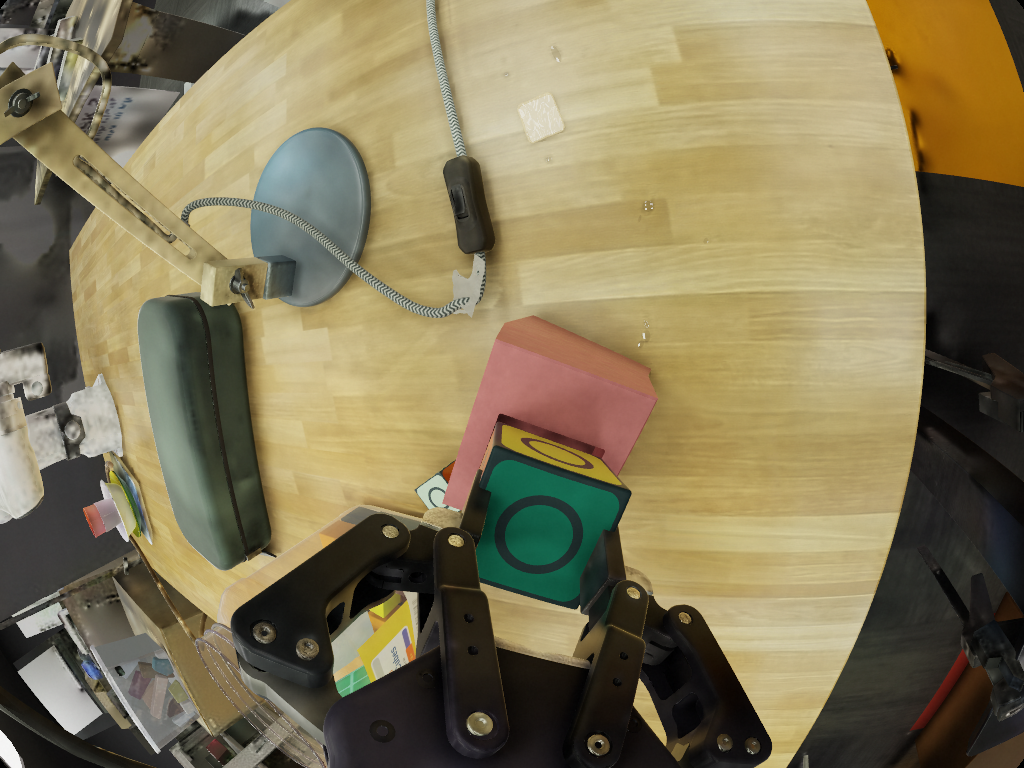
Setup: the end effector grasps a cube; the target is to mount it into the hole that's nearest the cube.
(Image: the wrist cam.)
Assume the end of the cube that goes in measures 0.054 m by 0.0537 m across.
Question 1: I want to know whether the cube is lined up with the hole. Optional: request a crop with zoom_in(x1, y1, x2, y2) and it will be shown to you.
zoom_in(400, 340, 690, 630)
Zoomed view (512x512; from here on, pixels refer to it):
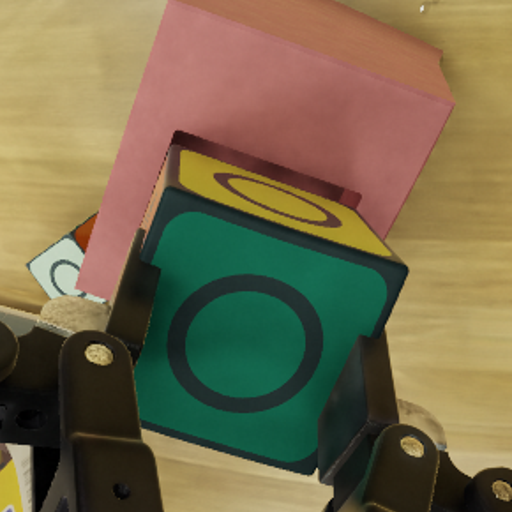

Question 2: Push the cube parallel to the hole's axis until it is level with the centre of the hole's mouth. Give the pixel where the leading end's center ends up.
[235, 239]

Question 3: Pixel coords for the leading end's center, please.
[231, 265]

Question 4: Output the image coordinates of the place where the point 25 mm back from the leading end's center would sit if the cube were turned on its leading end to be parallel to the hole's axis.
[222, 324]

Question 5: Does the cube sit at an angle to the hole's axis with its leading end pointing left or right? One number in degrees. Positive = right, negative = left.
-5.6

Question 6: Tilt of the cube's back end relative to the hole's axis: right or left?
right

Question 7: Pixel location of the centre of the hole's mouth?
[237, 240]

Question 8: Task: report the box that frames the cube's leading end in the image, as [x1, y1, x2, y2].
[106, 141, 358, 377]

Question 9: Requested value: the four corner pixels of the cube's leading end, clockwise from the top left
[171, 141], [358, 208], [286, 377], [106, 318]

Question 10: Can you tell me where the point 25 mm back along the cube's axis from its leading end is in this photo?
[236, 296]

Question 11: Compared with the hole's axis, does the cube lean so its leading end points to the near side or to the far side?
far side

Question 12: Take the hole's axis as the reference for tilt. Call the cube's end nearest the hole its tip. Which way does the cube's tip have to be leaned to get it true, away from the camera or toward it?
Toward

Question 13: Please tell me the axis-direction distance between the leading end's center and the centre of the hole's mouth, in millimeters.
12.9

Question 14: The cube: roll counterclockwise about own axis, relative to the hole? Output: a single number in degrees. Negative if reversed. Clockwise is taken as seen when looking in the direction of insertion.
-0.8

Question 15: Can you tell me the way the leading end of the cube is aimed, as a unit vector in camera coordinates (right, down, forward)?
[-0.01, -0.06, 1.00]

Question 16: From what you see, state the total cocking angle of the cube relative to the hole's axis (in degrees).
20.0
